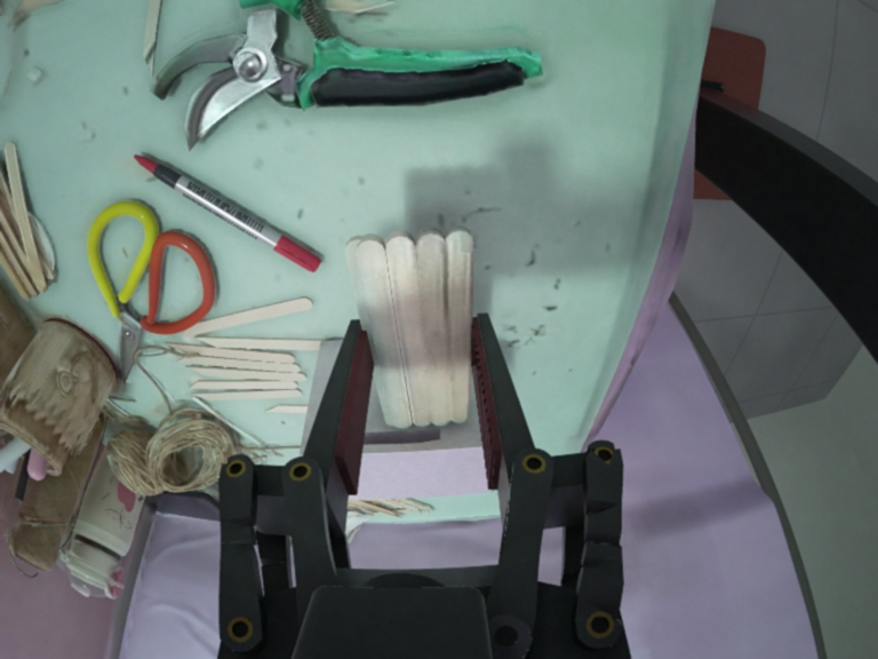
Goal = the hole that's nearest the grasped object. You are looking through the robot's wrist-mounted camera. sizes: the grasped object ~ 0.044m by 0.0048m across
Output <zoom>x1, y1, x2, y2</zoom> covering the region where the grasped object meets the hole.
<zoom>270, 140, 620, 490</zoom>
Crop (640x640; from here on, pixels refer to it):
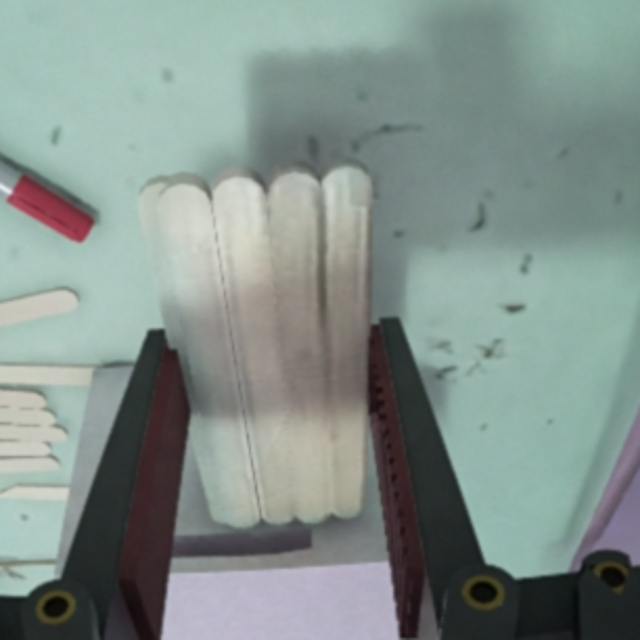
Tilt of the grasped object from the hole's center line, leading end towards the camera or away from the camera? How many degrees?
Away, 1°
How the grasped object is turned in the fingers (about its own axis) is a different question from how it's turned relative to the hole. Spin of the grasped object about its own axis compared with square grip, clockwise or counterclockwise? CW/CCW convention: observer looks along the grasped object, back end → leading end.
Counterclockwise
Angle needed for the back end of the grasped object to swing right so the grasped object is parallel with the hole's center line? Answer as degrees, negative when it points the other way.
0
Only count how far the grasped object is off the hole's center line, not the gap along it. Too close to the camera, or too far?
Too far.
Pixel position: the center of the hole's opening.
(229, 544)
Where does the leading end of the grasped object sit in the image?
(289, 518)
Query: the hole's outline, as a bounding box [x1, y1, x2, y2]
[149, 529, 312, 557]
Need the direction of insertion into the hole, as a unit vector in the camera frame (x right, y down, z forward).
[0.05, 0.73, 0.69]
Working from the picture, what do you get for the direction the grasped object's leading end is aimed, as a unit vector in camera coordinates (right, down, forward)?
[0.04, 0.71, 0.70]
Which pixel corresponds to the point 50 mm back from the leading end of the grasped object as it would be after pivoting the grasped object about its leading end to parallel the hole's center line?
(275, 402)
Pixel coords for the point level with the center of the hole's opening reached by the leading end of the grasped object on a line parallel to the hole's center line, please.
(290, 521)
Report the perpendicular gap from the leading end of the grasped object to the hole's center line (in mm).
18.9 mm
